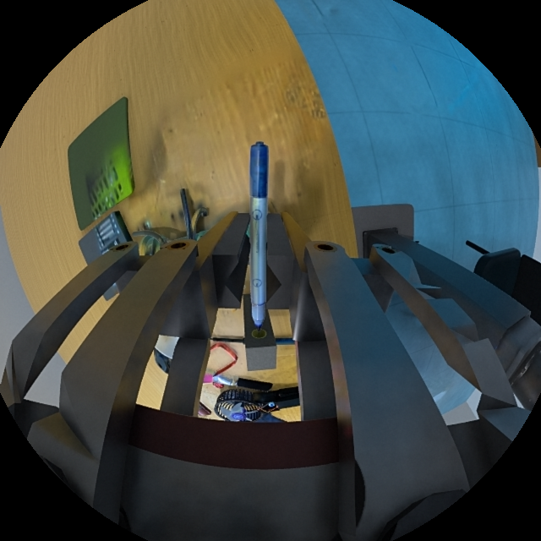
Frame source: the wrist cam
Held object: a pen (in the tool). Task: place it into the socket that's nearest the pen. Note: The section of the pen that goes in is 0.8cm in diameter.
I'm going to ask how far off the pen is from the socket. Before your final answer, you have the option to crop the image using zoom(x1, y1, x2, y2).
zoom(200, 270, 300, 370)
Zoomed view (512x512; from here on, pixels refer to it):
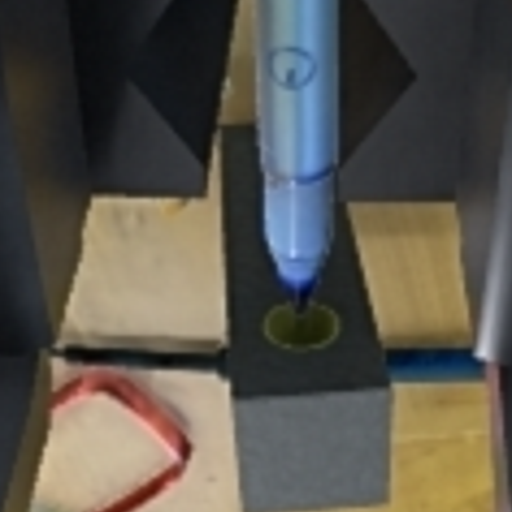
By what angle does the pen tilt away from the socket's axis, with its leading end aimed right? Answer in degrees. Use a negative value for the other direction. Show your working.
Leading end at (301, 317)
30 mm back along its center line: (299, 150)
If it were straight, that would be at (296, 140)
The difference has a component of 2.6 px right
At about 7.72 px/mm, that's 2.6 / 7.72 = 0.3 mm
Its rear end leans asin(0.3 / 30) = 1° that way, so its leading end points left
=> -1
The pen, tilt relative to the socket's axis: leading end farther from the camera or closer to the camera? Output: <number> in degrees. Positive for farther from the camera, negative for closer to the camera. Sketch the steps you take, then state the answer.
If it were straight, the pen would be seen about 51° from end-on
It's seen about 46° from end-on
Its rear end leans 51 - 46 = 5° closer to the camera, so its leading end points farther from the camera
=> 5
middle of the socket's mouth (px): (301, 325)
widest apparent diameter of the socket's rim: 70 px
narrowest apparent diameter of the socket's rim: 43 px
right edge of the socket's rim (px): (336, 324)
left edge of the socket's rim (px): (266, 325)
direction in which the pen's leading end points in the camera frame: [-0.03, 0.89, 0.45]
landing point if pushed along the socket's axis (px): (301, 325)
